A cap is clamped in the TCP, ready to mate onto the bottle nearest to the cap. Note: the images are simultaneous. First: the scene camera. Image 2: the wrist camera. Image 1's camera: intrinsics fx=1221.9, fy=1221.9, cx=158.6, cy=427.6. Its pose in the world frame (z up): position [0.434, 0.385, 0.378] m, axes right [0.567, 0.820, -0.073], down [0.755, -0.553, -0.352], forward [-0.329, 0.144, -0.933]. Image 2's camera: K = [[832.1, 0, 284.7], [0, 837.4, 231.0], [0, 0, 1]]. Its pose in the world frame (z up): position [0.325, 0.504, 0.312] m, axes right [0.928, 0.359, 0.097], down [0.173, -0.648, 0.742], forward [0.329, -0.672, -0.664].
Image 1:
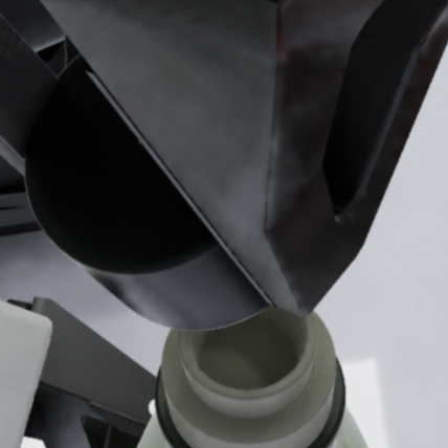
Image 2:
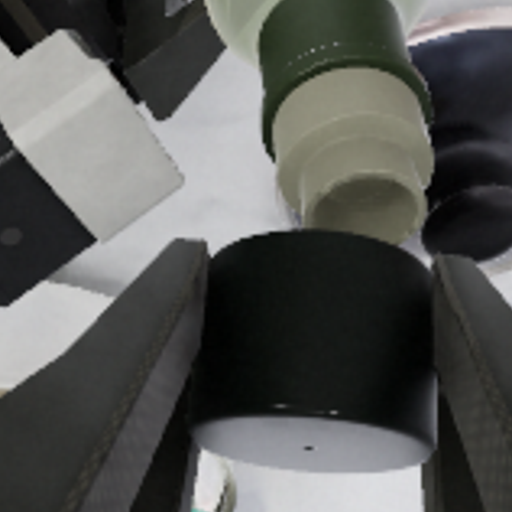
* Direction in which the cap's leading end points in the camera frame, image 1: [0.35, 0.22, 0.91]
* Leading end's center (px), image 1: (208, 216)
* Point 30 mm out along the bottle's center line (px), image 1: (246, 220)
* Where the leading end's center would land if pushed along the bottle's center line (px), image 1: (212, 274)
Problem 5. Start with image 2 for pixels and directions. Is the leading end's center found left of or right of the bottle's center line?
Left
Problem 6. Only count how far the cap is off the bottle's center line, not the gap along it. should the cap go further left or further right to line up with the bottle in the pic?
further right
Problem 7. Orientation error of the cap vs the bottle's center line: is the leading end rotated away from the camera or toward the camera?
Toward
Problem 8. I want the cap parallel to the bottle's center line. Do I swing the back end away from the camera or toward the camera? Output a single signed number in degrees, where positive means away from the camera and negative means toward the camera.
-13
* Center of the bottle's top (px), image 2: (365, 217)
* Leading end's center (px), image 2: (320, 281)
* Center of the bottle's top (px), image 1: (247, 334)
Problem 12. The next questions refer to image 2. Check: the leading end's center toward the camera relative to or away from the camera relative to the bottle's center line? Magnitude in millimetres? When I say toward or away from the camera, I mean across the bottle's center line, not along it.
Toward, 7 mm
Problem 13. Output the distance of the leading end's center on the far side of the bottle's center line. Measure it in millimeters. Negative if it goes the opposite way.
-7
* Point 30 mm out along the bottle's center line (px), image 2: (403, 391)
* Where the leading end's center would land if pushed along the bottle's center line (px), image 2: (306, 197)
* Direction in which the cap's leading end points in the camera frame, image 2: [0.08, -0.89, 0.46]
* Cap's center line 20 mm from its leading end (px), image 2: (310, 432)
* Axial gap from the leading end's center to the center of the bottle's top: 15 mm
